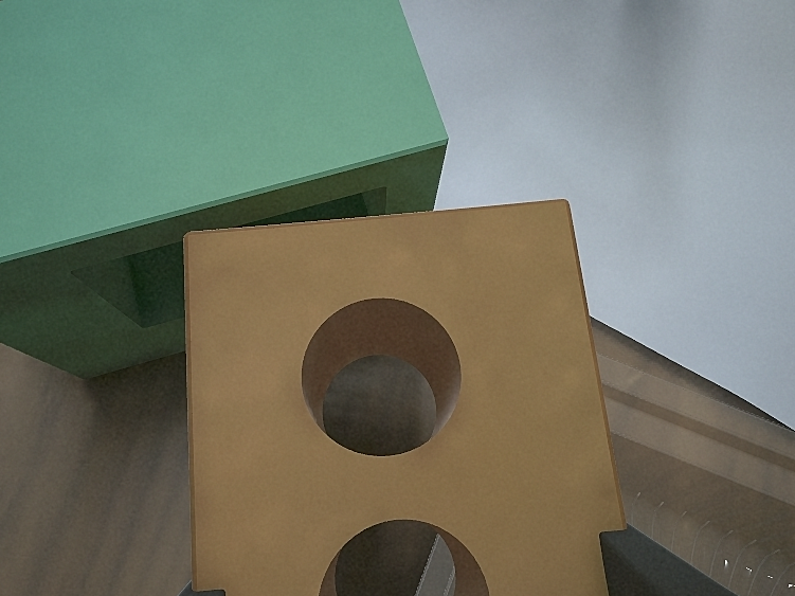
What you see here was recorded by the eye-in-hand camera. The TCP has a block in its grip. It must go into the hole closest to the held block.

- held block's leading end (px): (377, 258)
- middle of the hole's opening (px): (250, 265)
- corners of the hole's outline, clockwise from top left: (68, 271), (386, 185), (383, 261), (142, 328)
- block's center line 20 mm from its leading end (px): (389, 380)
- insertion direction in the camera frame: [-0.29, -0.92, 0.25]
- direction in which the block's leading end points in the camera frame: [-0.10, -0.96, 0.26]
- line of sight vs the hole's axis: 70°

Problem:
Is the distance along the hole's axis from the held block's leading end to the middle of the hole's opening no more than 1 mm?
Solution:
no
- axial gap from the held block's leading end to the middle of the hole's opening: 12.9 mm
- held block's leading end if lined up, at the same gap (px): (266, 328)
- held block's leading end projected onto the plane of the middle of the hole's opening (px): (355, 188)

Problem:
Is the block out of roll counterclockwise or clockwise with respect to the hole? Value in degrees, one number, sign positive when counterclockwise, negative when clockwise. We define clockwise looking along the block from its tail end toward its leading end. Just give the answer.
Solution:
0

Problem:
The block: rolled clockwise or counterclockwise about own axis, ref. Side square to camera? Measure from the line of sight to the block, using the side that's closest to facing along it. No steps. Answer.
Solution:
clockwise

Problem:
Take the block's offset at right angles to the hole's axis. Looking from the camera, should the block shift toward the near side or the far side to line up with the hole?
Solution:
Far side

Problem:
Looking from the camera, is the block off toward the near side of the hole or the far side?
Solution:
Near side

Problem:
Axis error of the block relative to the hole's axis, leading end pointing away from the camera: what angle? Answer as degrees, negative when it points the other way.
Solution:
0

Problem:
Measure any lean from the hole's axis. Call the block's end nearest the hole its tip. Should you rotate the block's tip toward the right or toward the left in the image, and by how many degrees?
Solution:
Toward the left, 11°

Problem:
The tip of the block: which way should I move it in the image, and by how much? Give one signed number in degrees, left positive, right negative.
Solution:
11°

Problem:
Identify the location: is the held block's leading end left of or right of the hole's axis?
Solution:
right

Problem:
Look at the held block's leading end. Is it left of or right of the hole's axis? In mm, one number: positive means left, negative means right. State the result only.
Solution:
-21.7
